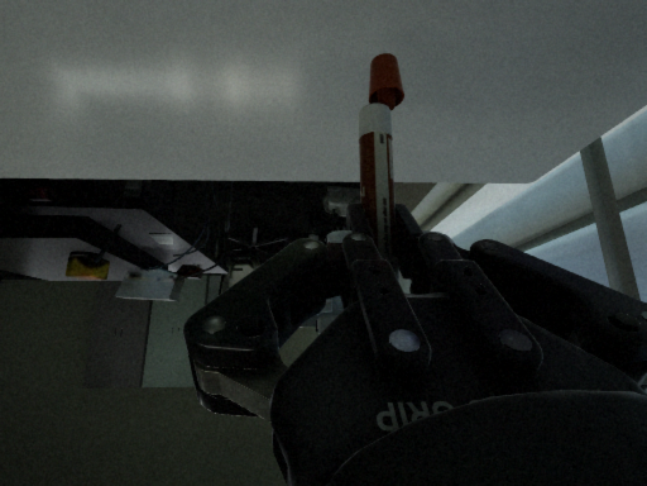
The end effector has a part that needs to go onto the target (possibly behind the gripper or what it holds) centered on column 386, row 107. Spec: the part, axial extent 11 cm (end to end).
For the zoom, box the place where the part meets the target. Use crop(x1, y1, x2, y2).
crop(290, 50, 420, 180)
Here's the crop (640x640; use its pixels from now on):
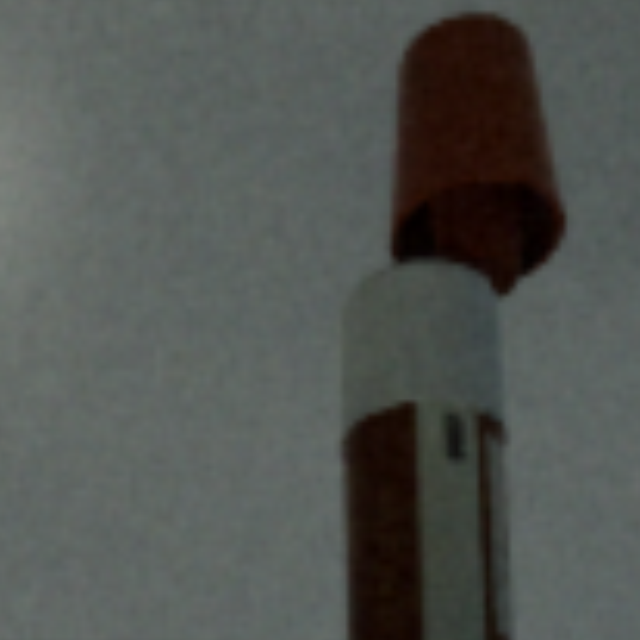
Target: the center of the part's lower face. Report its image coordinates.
[418, 310]
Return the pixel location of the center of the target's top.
[479, 281]
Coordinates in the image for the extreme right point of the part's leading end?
[501, 300]
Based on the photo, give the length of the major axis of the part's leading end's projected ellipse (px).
166 px
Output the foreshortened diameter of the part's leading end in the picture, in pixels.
103 px
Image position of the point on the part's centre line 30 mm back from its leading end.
[426, 560]
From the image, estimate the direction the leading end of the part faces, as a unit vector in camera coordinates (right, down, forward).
[0.01, -0.96, 0.26]
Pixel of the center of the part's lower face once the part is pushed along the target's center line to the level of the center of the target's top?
[416, 291]
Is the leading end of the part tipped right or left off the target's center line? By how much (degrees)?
right, 1.1 degrees
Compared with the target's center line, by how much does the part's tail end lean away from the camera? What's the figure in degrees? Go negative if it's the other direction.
-0.3
